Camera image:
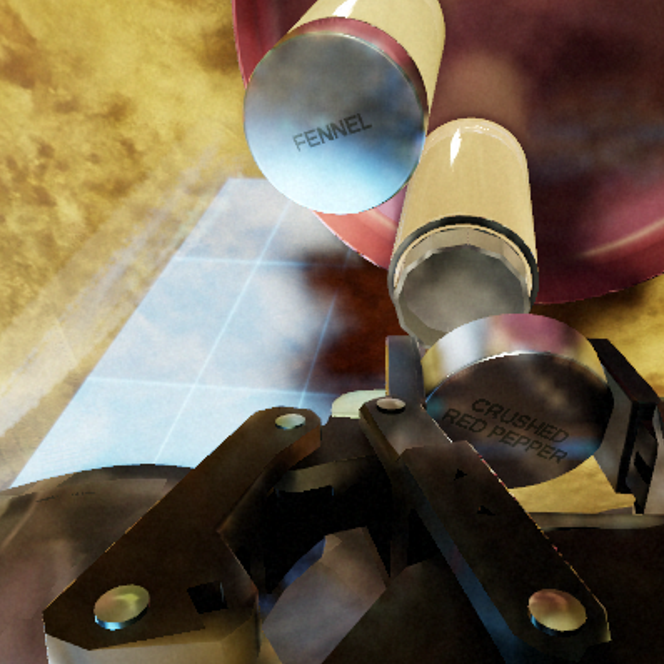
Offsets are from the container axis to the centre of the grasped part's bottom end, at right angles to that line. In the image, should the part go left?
Yes
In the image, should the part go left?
Yes
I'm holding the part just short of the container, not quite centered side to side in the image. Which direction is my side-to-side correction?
Leftward.
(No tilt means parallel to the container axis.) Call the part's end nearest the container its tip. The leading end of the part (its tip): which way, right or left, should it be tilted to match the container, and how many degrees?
Right, 8°
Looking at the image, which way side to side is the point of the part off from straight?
Left
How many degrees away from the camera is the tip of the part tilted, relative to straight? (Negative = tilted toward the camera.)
-2°
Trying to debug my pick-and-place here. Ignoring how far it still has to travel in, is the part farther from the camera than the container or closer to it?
Closer
